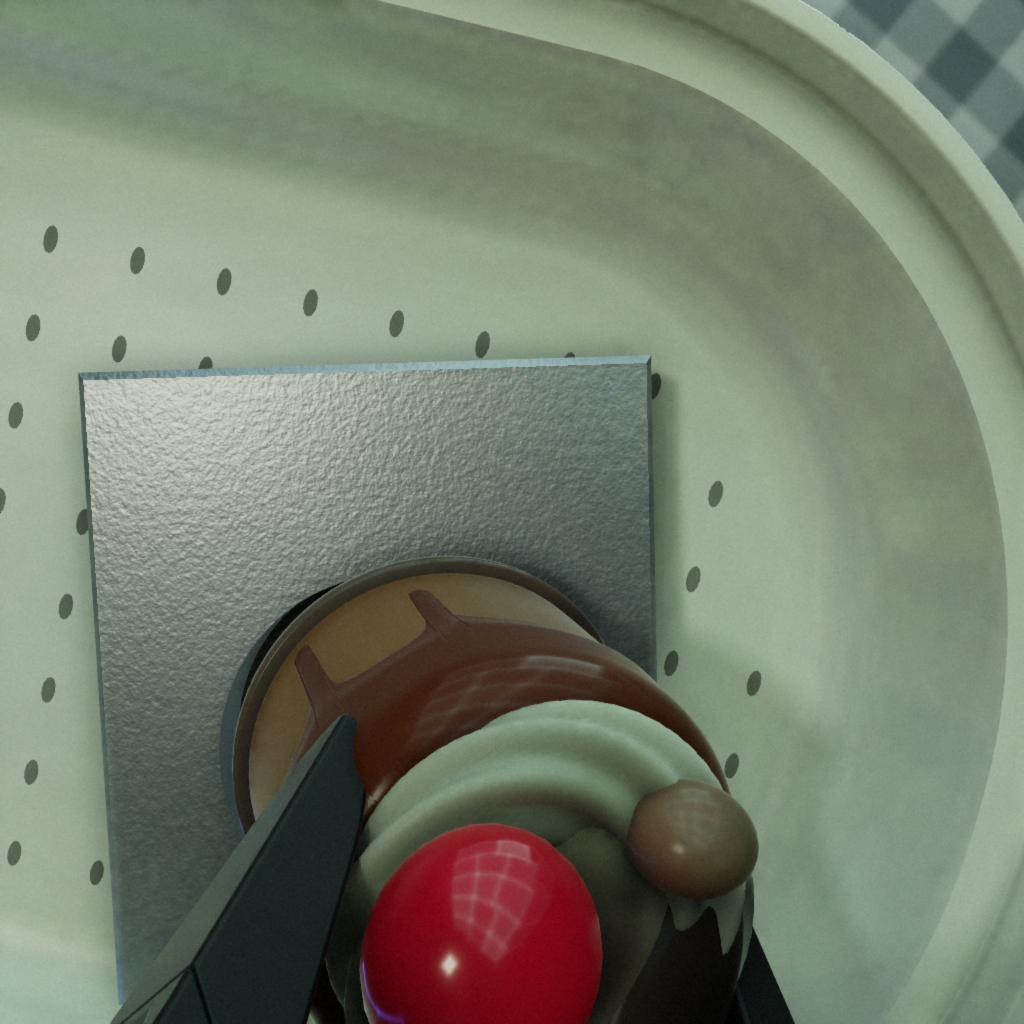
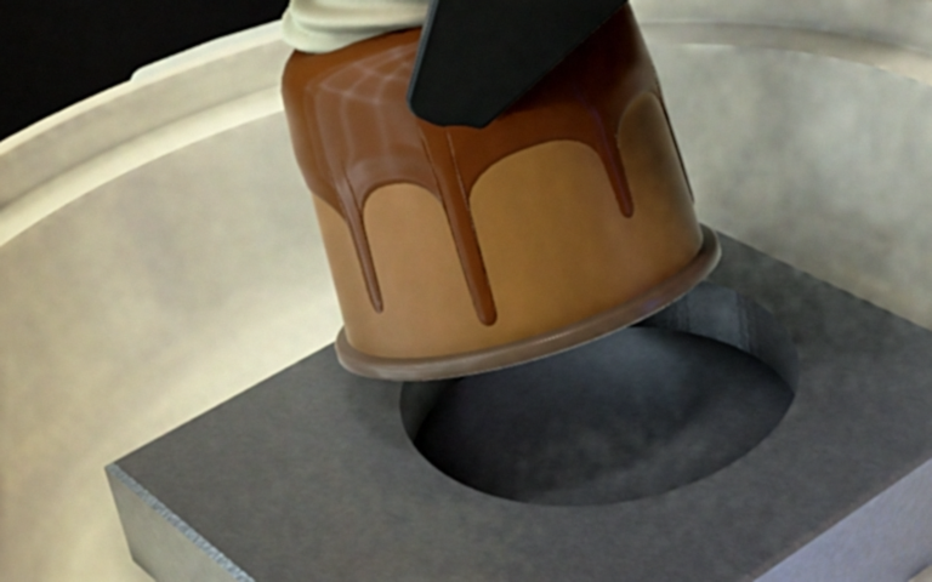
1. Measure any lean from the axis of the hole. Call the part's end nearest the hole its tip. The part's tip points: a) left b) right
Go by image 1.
a

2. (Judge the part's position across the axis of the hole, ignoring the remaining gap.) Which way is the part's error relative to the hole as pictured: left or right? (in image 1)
Right

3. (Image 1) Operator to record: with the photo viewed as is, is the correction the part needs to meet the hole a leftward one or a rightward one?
Leftward

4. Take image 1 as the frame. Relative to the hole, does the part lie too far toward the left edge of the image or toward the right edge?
It lies too far toward the right edge.

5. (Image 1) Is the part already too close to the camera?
Yes

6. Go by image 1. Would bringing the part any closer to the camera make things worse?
Yes
